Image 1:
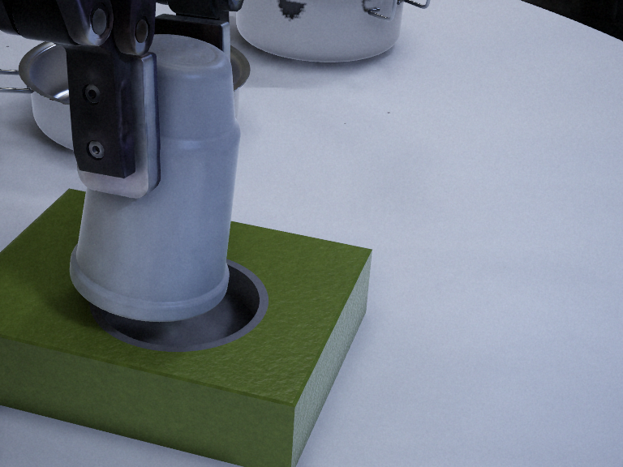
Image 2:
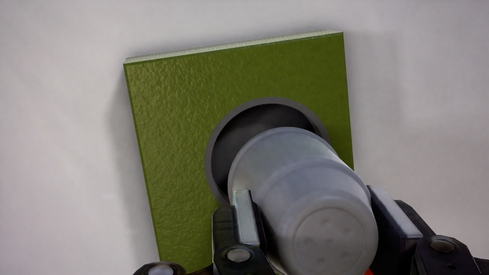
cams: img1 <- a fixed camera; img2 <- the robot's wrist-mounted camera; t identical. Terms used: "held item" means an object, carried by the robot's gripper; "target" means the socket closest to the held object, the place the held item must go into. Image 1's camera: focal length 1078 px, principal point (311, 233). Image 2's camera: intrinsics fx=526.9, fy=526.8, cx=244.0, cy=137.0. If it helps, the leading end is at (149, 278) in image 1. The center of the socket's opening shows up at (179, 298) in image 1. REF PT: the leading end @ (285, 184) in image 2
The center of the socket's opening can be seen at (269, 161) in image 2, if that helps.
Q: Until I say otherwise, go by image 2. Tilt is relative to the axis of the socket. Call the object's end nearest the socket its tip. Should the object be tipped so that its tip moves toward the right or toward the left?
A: Its tip should move toward the left.

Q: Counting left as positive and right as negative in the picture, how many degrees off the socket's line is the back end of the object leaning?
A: 4.2°
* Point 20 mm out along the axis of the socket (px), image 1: (179, 240)
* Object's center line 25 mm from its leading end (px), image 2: (297, 199)
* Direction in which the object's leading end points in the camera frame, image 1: [-0.19, 0.86, 0.48]

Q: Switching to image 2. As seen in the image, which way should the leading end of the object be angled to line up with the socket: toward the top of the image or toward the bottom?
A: top

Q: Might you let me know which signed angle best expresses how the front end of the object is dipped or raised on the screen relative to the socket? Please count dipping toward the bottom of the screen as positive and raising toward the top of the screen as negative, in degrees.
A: +6.2°
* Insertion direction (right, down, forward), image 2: [-0.16, -0.23, 0.96]
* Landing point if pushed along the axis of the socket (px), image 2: (281, 178)
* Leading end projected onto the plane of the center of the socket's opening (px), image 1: (149, 299)
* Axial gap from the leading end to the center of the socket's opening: 7.5 mm
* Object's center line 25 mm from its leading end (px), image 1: (159, 204)
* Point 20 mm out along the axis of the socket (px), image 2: (280, 176)

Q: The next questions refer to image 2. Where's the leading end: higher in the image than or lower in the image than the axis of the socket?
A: Lower
